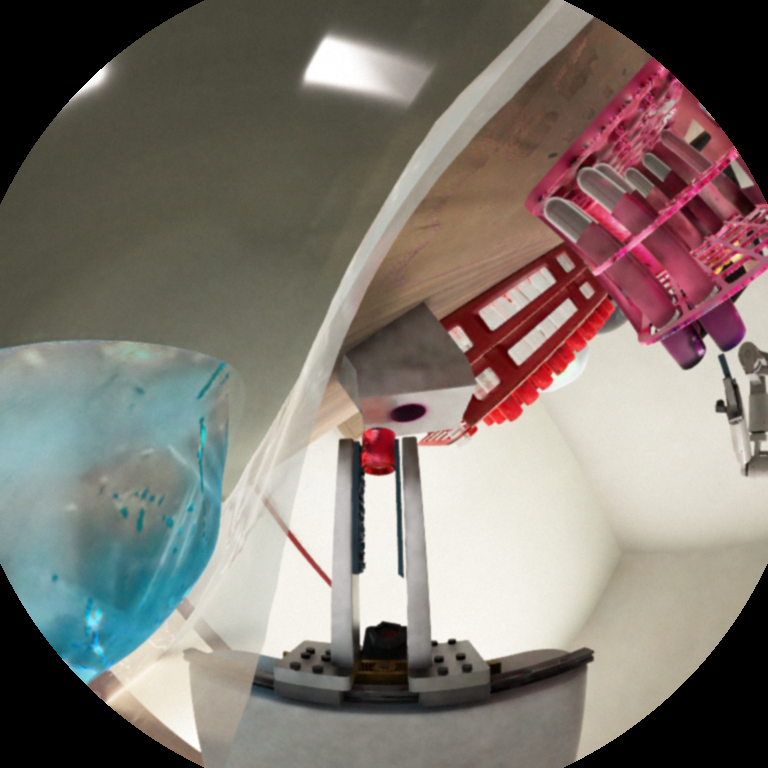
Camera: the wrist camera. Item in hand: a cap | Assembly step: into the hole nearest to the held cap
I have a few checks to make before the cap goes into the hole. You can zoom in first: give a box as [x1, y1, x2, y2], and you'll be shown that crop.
[270, 290, 460, 480]
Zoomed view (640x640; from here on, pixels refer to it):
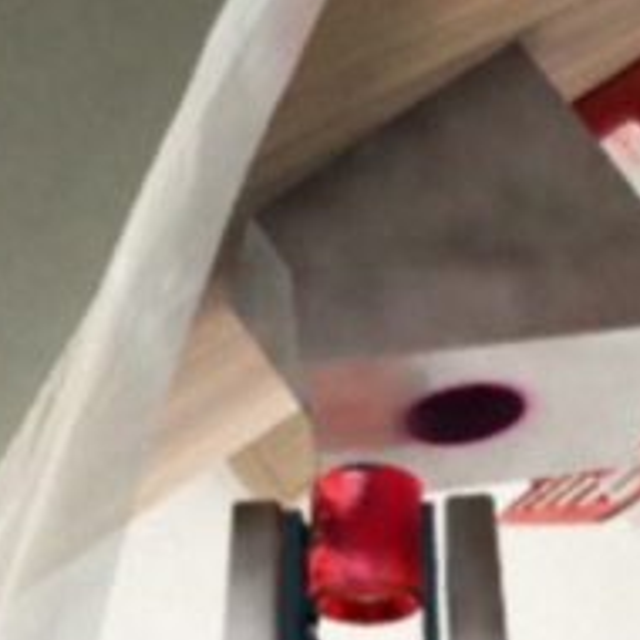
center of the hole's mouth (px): [464, 416]
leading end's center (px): [366, 489]
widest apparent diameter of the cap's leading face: 112 px
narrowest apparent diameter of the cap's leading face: 54 px
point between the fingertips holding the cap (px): [367, 529]
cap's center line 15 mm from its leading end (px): [367, 597]
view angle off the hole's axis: 62.5 deg
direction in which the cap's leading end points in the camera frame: [-0.01, -0.78, 0.63]
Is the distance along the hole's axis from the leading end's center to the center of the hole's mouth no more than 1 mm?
no
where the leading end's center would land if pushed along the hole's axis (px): [359, 435]
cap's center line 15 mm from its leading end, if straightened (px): [381, 599]
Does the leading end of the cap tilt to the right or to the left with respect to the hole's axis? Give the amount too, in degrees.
right, 6.1 deg
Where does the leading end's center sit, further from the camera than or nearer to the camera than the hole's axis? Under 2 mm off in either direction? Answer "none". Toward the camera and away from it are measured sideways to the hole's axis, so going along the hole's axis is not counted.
none
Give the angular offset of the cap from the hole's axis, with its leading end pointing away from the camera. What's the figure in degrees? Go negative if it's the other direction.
5.1
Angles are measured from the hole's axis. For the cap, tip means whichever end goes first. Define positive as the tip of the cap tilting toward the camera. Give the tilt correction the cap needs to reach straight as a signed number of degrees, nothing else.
5.1
